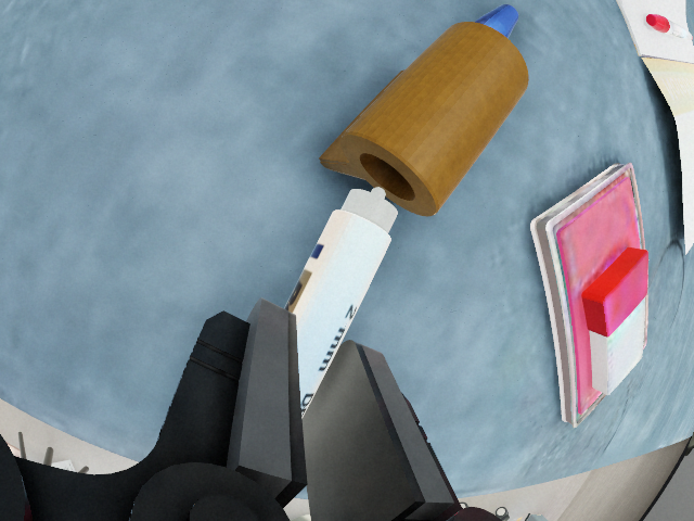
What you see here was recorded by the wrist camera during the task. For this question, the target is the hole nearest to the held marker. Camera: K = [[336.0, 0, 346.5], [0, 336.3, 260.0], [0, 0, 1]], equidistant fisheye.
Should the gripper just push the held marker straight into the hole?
No. Swing the held marker's back end 12.2° to the left and 3.7° away from the viewer, pivoting on its leading end. Then push it straight in.

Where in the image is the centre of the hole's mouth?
x=386, y=177

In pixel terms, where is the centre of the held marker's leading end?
x=381, y=188

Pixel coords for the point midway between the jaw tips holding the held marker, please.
x=298, y=384

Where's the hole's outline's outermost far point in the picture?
x=380, y=185

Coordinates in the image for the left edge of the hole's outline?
x=359, y=155

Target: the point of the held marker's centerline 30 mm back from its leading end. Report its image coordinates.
x=315, y=319

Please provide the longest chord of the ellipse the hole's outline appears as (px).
69 px

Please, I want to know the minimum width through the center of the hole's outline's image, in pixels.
22 px

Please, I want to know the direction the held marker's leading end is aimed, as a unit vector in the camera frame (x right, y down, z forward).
[0.44, -0.89, 0.10]

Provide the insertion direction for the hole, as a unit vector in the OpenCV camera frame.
[0.63, -0.78, 0.05]

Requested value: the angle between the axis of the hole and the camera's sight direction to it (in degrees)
71.8°

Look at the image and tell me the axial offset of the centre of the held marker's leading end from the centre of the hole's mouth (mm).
2.6 mm

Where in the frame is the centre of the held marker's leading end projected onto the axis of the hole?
x=379, y=186

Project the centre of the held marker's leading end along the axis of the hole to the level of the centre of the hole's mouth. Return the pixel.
x=388, y=179

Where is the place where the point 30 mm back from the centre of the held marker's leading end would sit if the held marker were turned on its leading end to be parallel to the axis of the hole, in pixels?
x=289, y=300
